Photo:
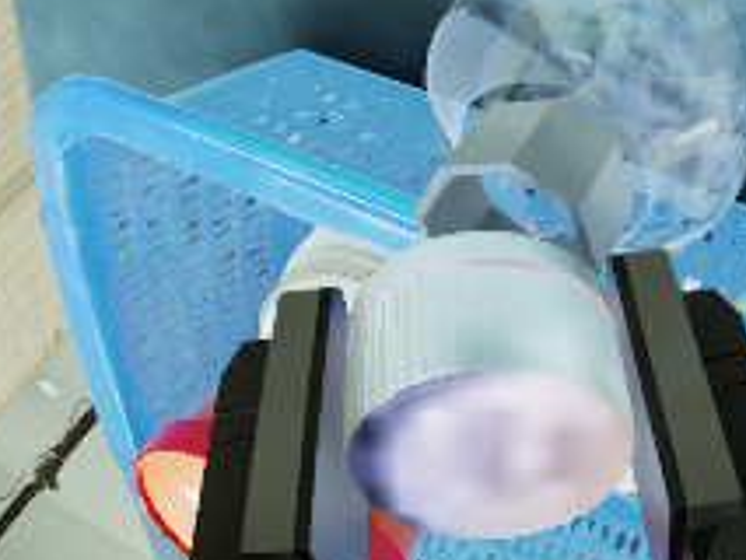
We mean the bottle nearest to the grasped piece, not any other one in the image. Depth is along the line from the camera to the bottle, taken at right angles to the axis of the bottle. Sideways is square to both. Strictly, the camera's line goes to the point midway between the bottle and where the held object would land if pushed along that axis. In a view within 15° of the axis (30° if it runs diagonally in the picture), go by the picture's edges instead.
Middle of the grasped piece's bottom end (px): x=481, y=333
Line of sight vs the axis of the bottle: 44.7°
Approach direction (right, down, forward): [0.30, -0.60, 0.74]
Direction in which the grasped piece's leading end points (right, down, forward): [-0.13, -0.65, 0.75]
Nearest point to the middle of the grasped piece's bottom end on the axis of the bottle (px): x=454, y=322
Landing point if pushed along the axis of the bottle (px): x=528, y=253

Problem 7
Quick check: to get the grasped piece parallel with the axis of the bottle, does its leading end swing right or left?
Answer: Right

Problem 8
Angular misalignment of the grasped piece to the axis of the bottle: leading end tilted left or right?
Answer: Left

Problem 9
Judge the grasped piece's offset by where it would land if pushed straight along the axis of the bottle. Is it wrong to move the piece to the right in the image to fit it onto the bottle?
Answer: Yes

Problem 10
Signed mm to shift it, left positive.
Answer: 3.5 mm
